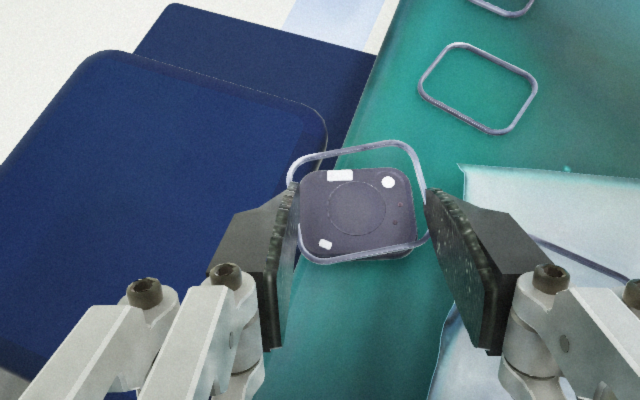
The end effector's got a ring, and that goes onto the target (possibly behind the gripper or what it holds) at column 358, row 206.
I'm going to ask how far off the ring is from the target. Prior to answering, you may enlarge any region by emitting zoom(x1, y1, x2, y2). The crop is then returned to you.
zoom(210, 60, 470, 320)
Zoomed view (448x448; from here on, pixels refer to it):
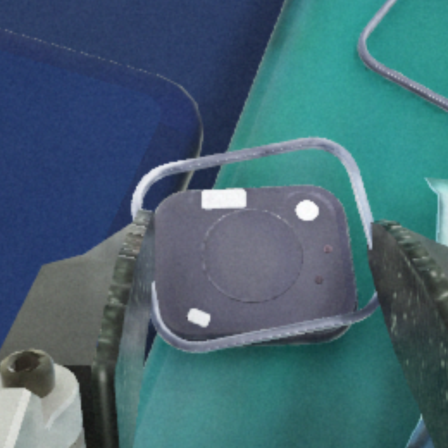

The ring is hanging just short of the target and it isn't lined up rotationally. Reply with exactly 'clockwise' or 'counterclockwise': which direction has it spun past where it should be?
counterclockwise

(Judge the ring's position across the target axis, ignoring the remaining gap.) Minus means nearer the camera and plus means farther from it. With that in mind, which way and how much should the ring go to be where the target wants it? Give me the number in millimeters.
+3 mm

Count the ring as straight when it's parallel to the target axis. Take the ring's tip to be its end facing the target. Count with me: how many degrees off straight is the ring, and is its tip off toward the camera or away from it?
6.5 degrees, away from the camera.

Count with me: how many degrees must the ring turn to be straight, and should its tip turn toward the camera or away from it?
6.5 degrees, toward the camera.

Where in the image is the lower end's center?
[256, 242]

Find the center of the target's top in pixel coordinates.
[255, 252]

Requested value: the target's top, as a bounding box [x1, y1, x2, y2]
[161, 186, 353, 326]

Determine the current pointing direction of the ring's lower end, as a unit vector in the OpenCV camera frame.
[0.03, 0.30, 0.95]

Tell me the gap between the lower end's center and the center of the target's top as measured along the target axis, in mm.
12 mm

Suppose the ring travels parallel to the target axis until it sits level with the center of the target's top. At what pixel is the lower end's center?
[253, 266]
